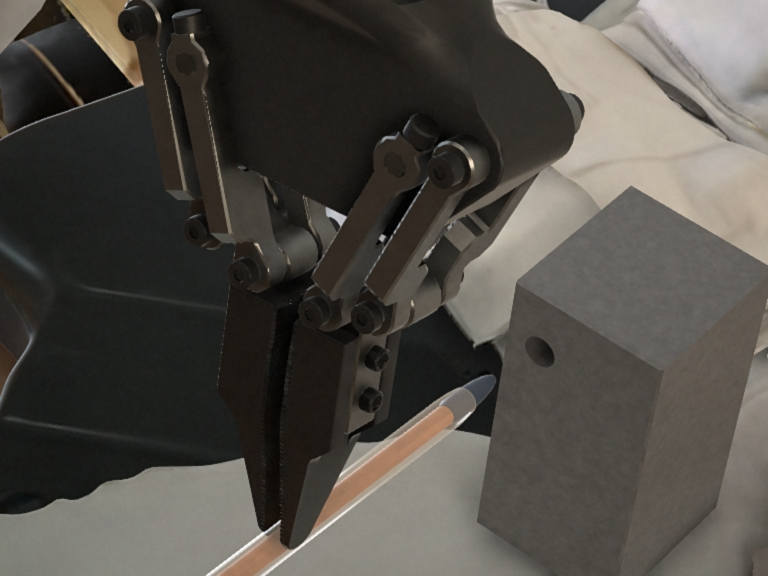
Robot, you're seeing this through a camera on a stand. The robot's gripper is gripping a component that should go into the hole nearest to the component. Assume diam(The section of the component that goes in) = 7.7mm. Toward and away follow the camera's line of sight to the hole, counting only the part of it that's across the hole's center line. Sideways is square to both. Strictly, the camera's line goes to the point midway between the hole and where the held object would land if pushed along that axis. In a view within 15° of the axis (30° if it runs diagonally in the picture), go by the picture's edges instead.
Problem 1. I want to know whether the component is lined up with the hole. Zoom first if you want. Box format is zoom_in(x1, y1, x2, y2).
zoom_in(410, 230, 620, 440)
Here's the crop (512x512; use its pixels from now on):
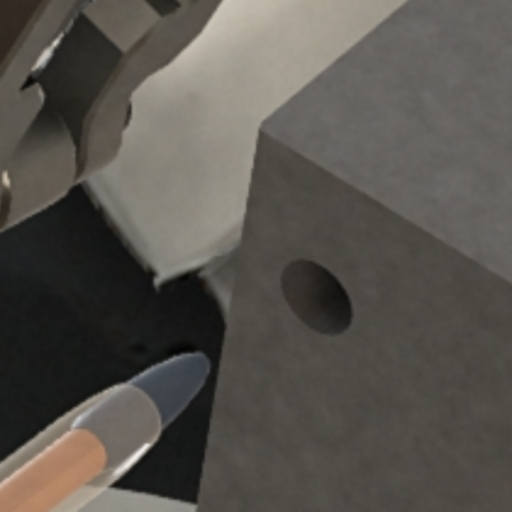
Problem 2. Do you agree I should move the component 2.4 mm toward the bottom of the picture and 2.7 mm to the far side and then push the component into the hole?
Not yet. Tilt the component's tail end 2° toward the bottom of the picture and 4° to the far side, pivoting on its leading end. Then make that move, and push it straight in.
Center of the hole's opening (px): (316, 297)
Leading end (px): (205, 359)
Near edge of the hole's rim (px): (337, 279)
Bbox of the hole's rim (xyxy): [280, 259, 352, 335]
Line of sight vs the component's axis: 49°
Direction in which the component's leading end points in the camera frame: [0.62, -0.44, 0.65]
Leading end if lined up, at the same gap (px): (208, 390)
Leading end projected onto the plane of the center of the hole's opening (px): (313, 266)
